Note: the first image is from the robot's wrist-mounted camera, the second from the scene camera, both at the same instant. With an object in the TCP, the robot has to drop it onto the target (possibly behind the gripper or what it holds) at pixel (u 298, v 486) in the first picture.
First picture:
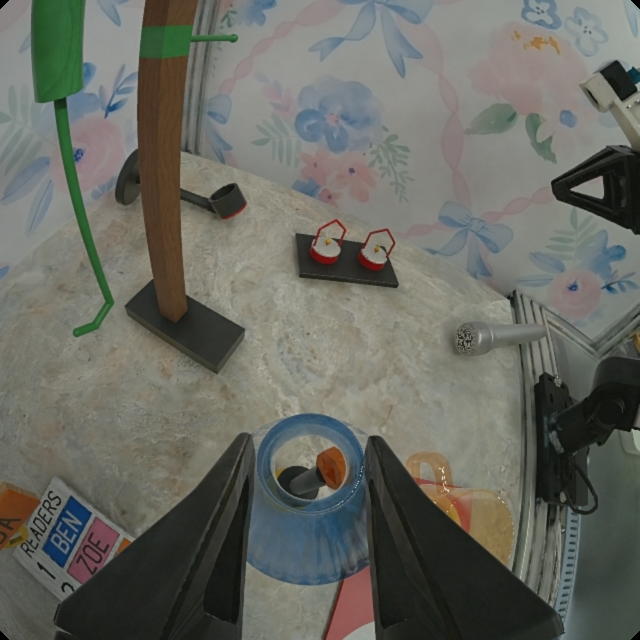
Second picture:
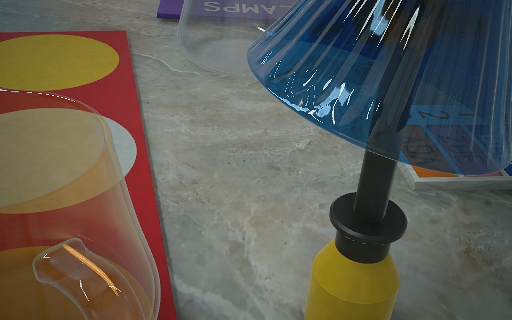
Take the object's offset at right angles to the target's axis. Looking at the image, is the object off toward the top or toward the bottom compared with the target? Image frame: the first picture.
It's off toward the bottom of the image.

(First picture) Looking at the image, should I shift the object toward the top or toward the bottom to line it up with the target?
Shift it toward the top of the image.
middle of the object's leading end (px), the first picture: (309, 497)

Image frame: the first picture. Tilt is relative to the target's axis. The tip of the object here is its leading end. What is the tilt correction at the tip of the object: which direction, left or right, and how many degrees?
Left, 14°
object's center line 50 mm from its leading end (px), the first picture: (309, 479)
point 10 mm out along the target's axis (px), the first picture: (301, 484)
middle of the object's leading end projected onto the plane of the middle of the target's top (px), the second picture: (357, 196)
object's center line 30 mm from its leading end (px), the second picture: (414, 16)
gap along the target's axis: 42.4 mm

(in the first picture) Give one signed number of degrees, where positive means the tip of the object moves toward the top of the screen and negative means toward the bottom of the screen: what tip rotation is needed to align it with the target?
4
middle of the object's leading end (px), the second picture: (377, 97)
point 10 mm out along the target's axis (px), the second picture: (373, 191)
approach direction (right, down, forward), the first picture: [-0.27, 0.58, 0.77]
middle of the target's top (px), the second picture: (369, 213)
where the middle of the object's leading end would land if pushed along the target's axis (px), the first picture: (293, 501)

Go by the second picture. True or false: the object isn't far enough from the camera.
False

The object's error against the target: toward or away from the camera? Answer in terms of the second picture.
Away
